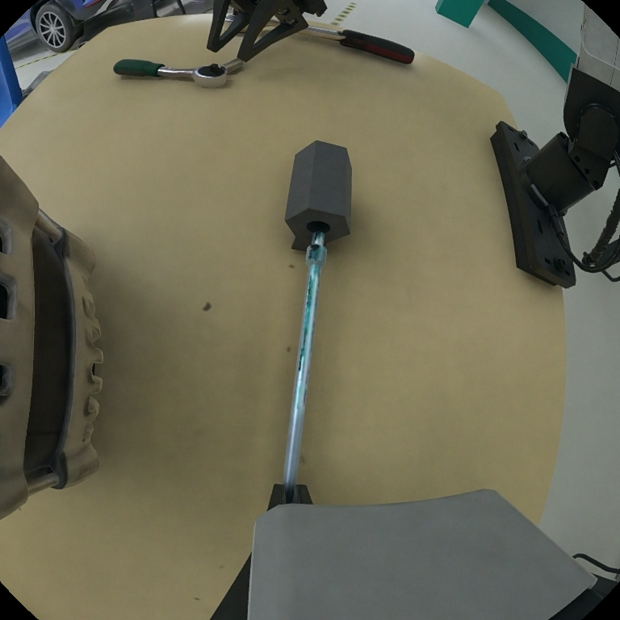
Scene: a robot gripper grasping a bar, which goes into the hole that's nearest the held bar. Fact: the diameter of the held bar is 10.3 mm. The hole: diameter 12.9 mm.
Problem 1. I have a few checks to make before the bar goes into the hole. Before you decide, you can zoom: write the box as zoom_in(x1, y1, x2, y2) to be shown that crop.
zoom_in(250, 200, 370, 320)
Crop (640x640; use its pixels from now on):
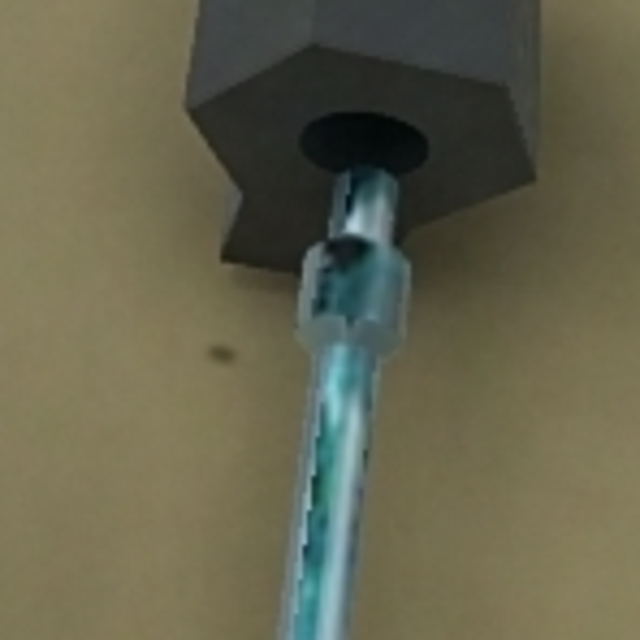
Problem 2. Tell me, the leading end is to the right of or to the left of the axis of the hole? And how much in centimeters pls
Right, 0.07 cm
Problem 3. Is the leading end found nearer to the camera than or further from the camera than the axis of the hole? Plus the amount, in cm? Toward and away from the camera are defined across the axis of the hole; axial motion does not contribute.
Further, 0.40 cm
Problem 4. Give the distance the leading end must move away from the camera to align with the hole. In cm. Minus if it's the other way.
-0.40
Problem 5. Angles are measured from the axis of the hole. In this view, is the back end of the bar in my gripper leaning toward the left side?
Yes
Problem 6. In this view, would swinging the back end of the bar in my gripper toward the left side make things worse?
Yes
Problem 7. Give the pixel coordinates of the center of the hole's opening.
(363, 146)
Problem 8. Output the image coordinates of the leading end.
(368, 177)
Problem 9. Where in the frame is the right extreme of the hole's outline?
(430, 152)
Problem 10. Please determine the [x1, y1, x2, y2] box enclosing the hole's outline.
[298, 110, 429, 179]
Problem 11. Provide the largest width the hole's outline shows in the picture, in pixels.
132 px
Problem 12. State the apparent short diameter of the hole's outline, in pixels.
68 px
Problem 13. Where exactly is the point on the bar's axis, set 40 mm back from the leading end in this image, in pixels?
(322, 559)
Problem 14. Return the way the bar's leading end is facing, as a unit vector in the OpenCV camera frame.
[0.11, -0.96, 0.26]
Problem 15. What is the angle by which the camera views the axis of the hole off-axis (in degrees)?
58.7°
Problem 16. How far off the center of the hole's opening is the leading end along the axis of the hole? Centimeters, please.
0.12 cm
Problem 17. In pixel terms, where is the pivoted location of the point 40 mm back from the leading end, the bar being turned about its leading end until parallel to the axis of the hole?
(335, 561)
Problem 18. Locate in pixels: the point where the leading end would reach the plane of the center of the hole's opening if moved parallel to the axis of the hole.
(369, 167)
